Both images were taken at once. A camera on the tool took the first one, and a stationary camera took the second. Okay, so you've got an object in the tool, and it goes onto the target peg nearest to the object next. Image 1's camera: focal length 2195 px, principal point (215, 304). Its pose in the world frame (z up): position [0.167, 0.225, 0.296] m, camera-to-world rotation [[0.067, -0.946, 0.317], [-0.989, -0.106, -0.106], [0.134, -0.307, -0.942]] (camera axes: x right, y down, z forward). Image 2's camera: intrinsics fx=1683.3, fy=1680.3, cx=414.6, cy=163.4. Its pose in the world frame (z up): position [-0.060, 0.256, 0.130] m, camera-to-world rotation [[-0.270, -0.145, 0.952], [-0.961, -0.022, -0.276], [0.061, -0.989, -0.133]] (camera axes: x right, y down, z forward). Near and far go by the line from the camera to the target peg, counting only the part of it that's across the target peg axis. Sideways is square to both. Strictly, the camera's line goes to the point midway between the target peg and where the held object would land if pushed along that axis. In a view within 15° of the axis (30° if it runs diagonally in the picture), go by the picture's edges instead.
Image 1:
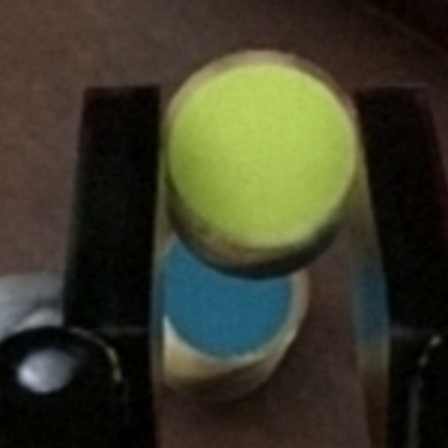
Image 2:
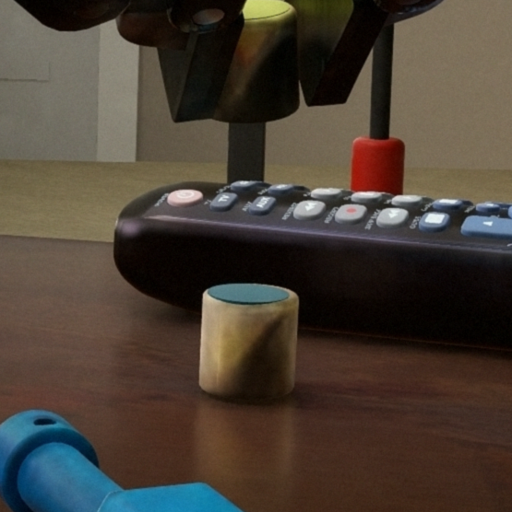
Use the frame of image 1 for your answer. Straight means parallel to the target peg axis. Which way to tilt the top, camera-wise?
Away from the camera.
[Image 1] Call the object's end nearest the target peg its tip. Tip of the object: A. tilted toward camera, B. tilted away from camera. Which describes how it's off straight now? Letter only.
B
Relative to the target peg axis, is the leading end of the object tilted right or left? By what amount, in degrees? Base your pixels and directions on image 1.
3.3 degrees right
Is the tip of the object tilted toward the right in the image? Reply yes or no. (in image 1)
yes
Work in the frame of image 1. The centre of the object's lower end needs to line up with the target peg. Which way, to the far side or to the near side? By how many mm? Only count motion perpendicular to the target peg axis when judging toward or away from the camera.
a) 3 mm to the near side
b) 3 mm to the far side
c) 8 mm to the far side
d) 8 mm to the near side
b
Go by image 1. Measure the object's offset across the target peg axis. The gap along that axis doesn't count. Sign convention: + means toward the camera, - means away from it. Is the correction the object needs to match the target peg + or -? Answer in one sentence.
The correction is -.
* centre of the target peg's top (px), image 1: (232, 281)
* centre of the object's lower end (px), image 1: (257, 189)
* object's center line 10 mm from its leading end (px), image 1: (259, 168)
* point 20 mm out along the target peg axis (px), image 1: (259, 221)
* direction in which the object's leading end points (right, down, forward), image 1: [0.00, 0.15, 0.99]
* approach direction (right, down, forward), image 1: [-0.13, 0.31, 0.94]
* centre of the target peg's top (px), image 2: (251, 291)
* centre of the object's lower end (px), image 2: (250, 110)
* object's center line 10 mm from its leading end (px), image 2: (247, 58)
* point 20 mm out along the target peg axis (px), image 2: (256, 187)
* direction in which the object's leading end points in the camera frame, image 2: [0.01, 0.94, 0.33]
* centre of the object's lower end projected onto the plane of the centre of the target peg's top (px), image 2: (241, 294)
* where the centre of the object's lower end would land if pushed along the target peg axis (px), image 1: (210, 299)
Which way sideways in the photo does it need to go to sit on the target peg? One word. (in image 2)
right
